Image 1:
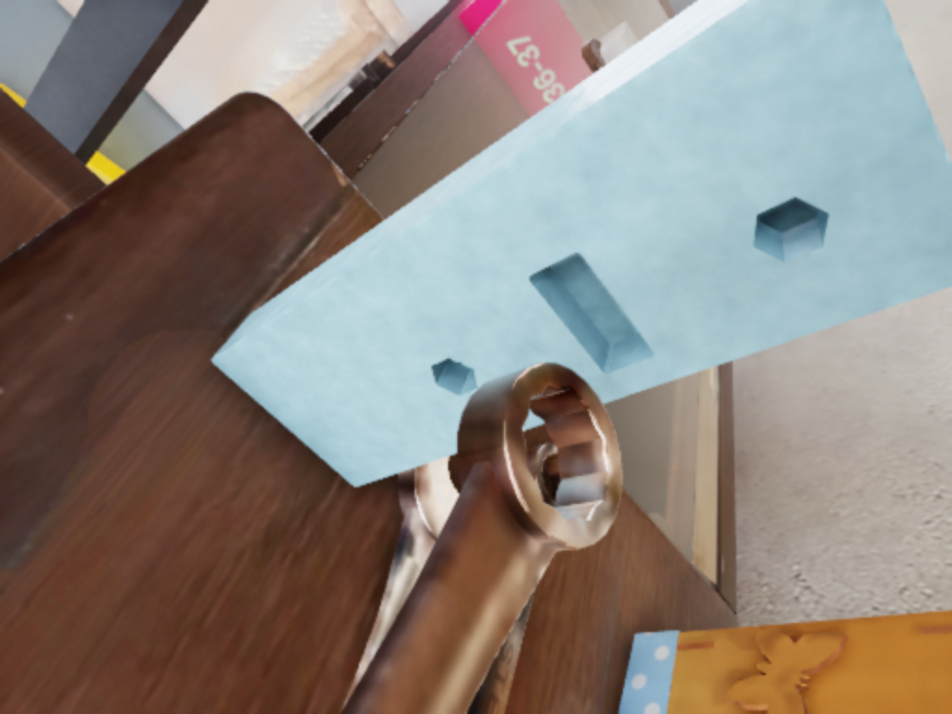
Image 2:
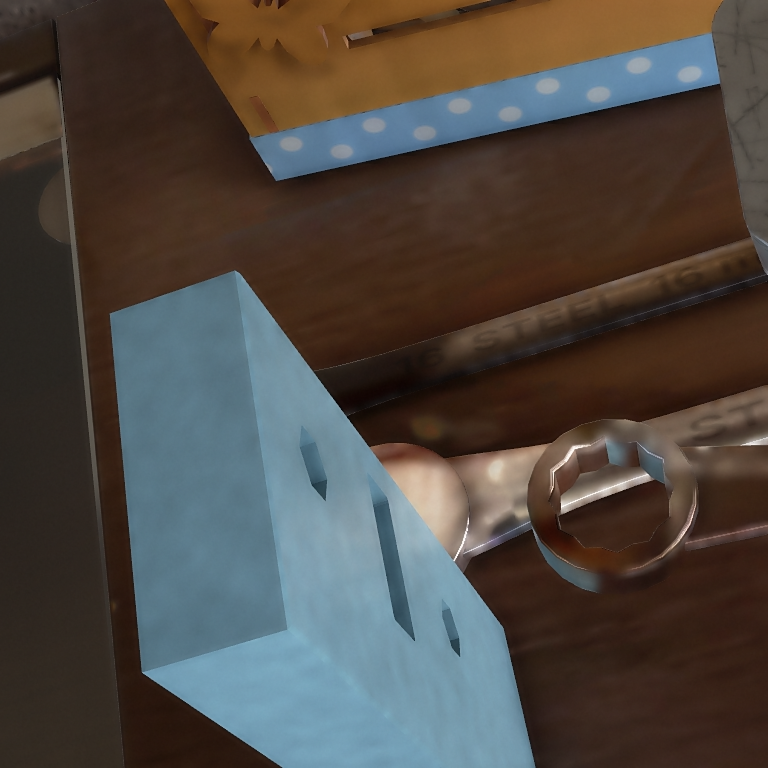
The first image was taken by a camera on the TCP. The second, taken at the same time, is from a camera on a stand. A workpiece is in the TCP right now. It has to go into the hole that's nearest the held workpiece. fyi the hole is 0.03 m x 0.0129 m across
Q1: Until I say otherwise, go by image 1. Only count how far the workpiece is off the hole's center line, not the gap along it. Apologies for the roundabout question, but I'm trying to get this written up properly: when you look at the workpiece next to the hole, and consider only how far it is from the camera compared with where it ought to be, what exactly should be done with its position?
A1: Move it farther from the camera
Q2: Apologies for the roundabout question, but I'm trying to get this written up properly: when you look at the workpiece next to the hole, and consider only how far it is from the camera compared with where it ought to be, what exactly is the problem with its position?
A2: It's too close to the camera
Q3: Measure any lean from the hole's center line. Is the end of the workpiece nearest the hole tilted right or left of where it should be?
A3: right
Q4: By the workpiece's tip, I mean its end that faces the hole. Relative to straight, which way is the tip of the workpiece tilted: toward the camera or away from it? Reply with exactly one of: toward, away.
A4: away
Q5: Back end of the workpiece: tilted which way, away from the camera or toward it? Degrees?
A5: Toward the camera, 2°
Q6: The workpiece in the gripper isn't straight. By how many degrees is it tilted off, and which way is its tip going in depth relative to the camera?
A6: 2°, tip away from the camera
